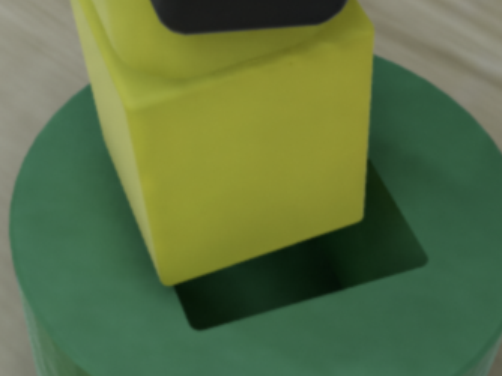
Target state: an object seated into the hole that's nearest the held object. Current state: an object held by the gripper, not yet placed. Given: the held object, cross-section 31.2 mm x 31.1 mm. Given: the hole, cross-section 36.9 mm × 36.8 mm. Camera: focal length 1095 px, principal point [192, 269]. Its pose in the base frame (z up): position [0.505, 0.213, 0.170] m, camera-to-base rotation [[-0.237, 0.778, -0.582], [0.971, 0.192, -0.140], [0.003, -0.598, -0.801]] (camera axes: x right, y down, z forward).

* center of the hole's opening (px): [267, 204]

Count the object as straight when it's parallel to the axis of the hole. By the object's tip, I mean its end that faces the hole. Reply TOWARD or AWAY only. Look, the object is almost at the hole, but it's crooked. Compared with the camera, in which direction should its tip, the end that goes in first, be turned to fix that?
TOWARD

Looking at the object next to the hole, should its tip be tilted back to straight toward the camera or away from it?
Its tip should be tilted back toward the camera.

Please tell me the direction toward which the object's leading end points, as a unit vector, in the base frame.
[-0.07, 0.08, -0.99]
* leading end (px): [228, 176]

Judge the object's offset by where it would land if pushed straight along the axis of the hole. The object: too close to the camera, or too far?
Too far

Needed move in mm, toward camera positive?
3 mm

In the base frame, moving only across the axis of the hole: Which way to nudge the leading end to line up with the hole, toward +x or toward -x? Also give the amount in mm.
2 mm +x
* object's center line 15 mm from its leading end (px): [222, 109]
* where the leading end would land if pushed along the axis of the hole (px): [228, 188]

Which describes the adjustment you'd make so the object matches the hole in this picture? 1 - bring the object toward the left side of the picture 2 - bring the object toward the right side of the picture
2

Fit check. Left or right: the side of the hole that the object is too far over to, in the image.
Left

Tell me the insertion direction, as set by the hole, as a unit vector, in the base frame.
[0.00, 0.00, -1.00]
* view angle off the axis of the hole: 40°

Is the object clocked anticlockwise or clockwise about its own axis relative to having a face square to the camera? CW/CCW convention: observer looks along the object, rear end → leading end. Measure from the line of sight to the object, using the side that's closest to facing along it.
anticlockwise
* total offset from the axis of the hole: 7 mm
